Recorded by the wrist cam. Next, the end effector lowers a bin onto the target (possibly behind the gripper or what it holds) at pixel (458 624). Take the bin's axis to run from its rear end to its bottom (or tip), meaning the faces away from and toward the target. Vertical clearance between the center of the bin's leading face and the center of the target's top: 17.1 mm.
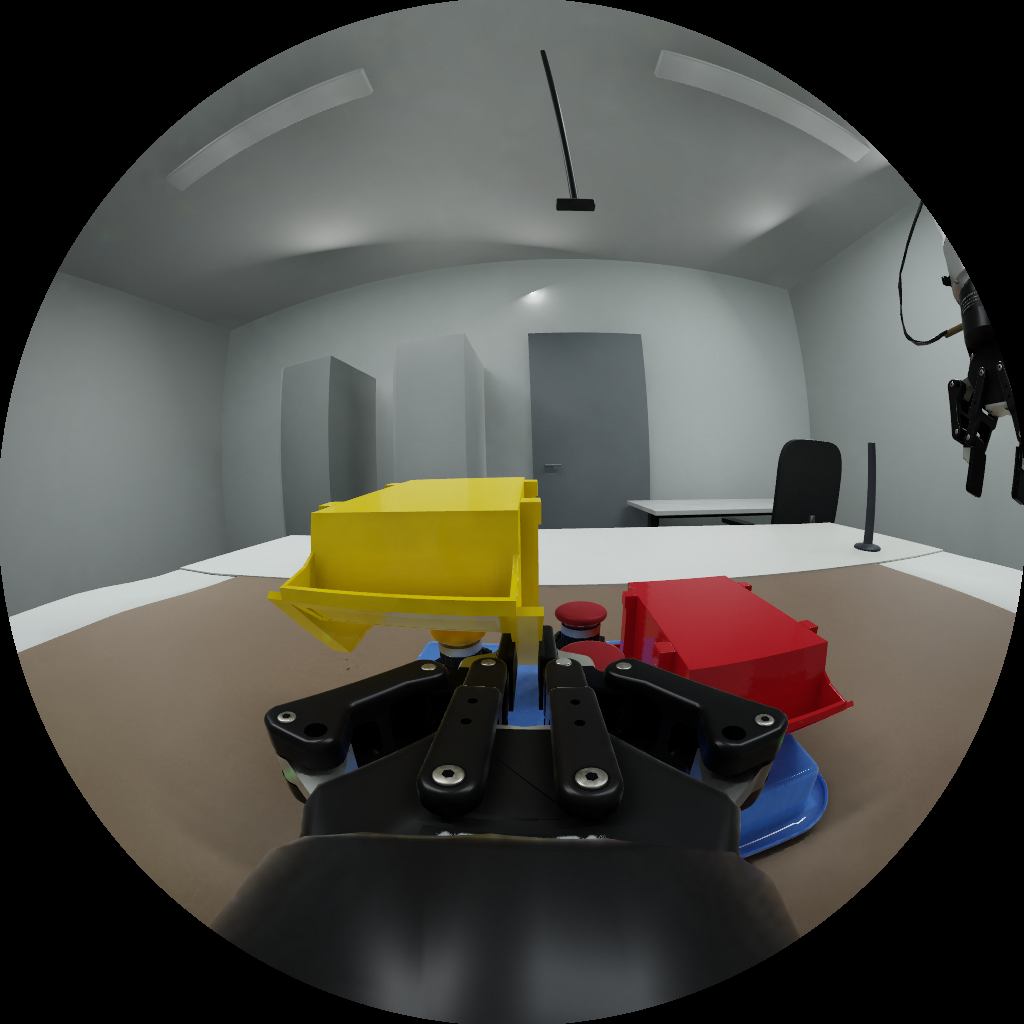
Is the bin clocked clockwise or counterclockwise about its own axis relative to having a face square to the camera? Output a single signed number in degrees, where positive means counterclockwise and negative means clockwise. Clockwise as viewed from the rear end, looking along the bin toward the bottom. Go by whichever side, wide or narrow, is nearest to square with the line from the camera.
-14
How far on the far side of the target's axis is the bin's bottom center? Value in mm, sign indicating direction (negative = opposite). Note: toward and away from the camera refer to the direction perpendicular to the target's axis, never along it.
-2.4
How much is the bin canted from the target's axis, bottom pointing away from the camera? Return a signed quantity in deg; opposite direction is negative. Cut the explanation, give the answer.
4
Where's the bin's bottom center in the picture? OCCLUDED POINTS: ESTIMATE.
[455, 602]
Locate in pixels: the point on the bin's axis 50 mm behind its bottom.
[450, 530]
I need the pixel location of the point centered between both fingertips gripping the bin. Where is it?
[527, 647]
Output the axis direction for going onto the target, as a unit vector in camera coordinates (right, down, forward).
[0.03, 0.99, 0.11]
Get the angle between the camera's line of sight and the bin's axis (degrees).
65 deg
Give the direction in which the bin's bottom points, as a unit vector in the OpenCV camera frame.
[0.02, 0.98, 0.19]
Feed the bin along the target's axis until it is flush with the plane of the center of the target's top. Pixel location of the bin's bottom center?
[457, 625]
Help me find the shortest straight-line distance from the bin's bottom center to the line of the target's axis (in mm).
2.5 mm
